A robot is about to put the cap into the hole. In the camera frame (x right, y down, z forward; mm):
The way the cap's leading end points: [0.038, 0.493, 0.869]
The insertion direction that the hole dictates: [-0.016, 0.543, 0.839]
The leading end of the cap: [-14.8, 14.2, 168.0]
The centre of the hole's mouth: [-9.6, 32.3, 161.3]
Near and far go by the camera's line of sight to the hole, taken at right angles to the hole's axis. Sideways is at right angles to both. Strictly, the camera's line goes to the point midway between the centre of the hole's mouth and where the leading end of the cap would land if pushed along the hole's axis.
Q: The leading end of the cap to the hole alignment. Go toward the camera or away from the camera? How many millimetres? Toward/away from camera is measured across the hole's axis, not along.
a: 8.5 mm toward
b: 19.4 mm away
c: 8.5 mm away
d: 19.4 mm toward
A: d
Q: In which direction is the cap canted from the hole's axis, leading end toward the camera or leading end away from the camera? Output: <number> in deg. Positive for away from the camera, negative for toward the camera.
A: +3
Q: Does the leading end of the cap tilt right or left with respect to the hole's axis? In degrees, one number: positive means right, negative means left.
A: +4
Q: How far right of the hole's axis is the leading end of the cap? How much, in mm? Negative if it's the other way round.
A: -2.6
